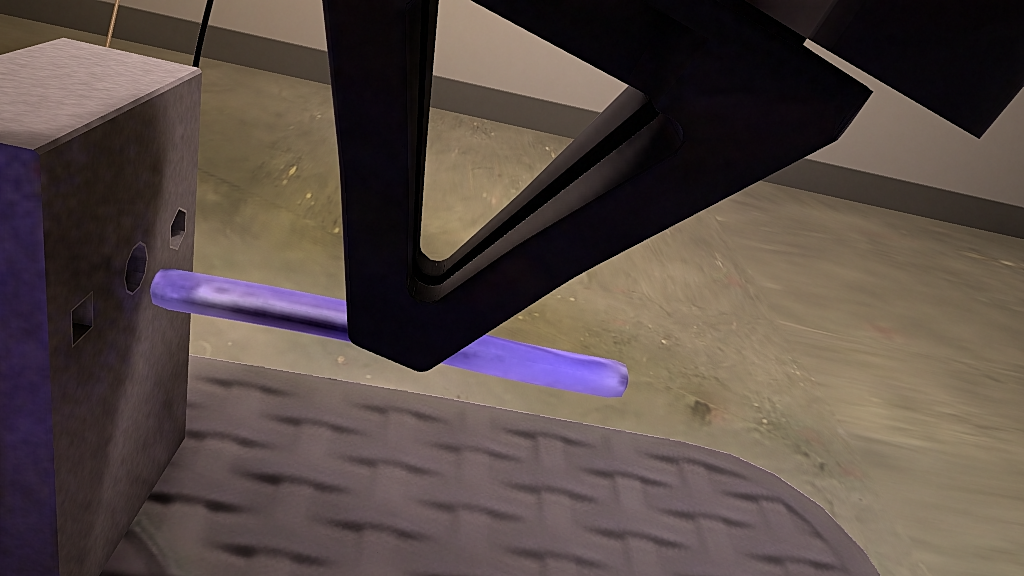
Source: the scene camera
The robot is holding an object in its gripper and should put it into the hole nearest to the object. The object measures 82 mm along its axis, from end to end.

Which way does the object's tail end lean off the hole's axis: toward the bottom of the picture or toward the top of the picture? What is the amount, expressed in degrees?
0°

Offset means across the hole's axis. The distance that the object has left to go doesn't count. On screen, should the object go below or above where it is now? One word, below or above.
above

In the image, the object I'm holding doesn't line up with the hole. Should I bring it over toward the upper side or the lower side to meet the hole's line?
upper

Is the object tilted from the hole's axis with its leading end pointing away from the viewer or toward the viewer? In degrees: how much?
0°

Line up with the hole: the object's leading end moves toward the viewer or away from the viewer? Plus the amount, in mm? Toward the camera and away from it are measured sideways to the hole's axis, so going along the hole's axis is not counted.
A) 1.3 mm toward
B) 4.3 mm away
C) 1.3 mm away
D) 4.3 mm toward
A

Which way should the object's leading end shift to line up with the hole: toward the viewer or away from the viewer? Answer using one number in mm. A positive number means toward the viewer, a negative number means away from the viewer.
1.3

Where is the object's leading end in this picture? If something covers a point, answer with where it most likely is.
x=153, y=286

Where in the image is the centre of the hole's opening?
x=136, y=268

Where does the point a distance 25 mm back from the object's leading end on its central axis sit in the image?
x=303, y=316

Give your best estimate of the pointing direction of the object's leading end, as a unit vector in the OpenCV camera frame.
[-0.97, -0.21, -0.09]

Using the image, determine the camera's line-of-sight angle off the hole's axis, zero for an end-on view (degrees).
70°

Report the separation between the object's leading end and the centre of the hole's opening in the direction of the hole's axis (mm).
2.9 mm

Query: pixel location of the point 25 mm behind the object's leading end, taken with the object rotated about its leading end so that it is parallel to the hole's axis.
x=303, y=315

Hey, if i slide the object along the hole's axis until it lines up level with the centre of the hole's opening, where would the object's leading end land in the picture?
x=136, y=282
